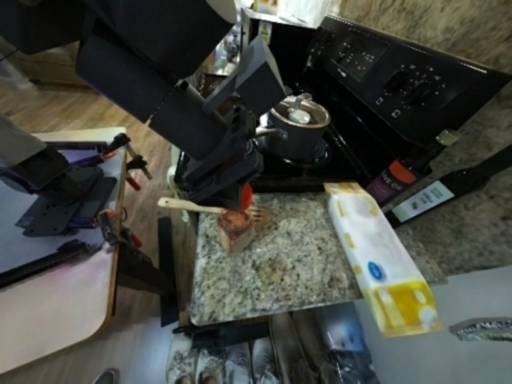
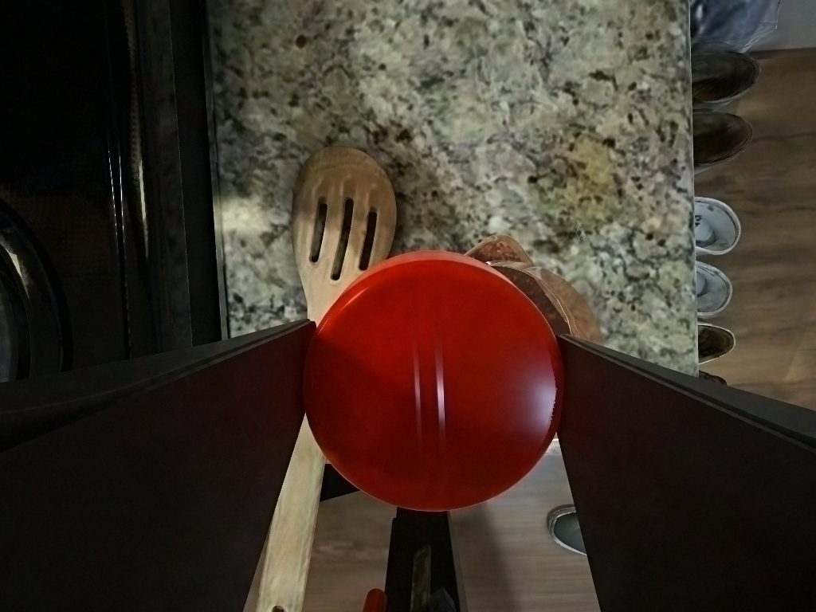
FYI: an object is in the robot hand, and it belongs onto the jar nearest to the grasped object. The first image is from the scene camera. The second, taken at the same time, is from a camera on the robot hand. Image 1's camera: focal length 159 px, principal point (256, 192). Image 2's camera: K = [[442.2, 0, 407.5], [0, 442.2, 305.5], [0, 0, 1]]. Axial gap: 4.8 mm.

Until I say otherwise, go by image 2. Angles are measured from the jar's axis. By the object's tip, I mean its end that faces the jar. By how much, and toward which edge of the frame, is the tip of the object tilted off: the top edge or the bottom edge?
8° toward the top edge
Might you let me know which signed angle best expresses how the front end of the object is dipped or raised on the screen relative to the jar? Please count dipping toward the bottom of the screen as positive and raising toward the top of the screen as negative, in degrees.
-8°
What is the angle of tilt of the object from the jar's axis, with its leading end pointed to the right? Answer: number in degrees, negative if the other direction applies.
0
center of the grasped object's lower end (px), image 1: (236, 198)
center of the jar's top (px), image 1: (236, 210)
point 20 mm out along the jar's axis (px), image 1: (236, 204)
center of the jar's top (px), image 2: (508, 358)
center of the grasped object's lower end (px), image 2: (430, 362)
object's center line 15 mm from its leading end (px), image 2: (432, 383)
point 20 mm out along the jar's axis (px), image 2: (526, 372)
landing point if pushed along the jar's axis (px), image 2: (430, 359)
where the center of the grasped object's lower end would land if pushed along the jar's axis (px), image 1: (236, 200)
